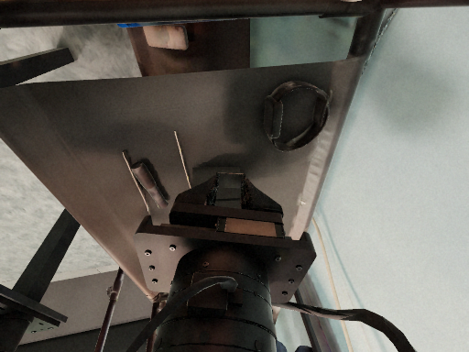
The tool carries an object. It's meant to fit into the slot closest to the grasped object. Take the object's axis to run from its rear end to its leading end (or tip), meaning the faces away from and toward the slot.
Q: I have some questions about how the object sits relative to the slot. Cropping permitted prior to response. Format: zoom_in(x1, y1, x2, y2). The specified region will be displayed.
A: zoom_in(180, 150, 280, 250)
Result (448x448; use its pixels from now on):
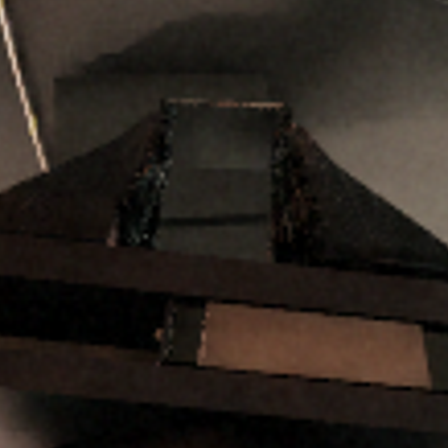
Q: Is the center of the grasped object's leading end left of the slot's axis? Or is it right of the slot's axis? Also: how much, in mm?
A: 0 mm
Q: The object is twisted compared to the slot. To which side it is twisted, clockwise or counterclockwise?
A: Clockwise
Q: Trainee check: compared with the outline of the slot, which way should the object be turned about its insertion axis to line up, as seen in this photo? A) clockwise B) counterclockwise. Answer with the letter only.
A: B
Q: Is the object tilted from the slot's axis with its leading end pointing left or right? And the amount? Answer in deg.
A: Right, 0.1°
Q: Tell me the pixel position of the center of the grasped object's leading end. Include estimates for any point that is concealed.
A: [220, 167]
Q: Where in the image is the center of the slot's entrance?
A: [215, 221]
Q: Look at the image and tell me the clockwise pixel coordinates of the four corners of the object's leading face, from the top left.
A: [159, 163], [280, 166], [281, 171], [159, 168]
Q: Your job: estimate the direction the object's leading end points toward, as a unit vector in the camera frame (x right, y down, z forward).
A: [-0.11, 0.78, 0.62]
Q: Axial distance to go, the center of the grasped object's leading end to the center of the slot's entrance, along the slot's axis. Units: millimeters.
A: 19 mm
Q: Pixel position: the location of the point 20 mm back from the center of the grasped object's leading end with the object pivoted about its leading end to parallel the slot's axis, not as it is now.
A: [229, 102]
